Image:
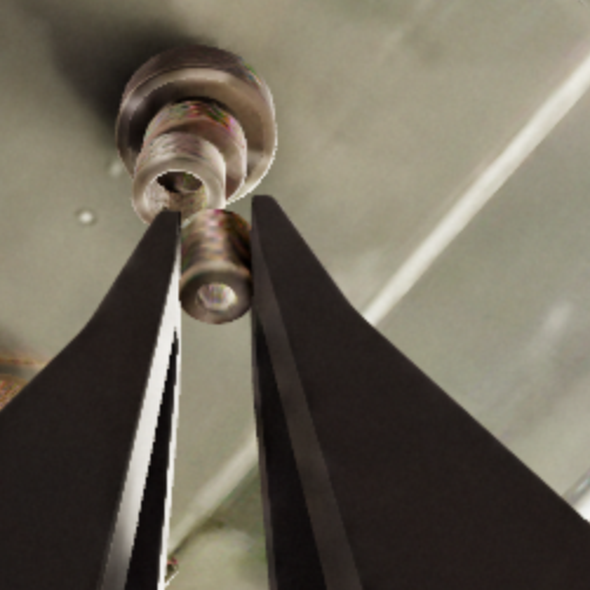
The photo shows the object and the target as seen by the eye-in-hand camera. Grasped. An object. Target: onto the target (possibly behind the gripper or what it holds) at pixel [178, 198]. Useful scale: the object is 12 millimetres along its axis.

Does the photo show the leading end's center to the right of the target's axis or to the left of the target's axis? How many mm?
right, 6.2 mm

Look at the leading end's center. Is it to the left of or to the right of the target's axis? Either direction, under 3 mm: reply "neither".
right

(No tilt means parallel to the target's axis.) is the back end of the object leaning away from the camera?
yes

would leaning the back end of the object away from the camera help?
no

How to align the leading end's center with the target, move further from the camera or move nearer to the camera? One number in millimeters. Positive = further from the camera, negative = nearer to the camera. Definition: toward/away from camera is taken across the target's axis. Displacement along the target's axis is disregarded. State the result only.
2.4

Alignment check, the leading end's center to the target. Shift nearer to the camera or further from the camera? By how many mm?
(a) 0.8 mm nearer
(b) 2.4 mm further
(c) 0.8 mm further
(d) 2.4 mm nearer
b

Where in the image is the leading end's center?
(215, 234)

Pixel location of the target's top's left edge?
(130, 196)

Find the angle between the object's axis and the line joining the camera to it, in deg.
43°

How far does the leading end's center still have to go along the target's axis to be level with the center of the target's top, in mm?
12.3 mm
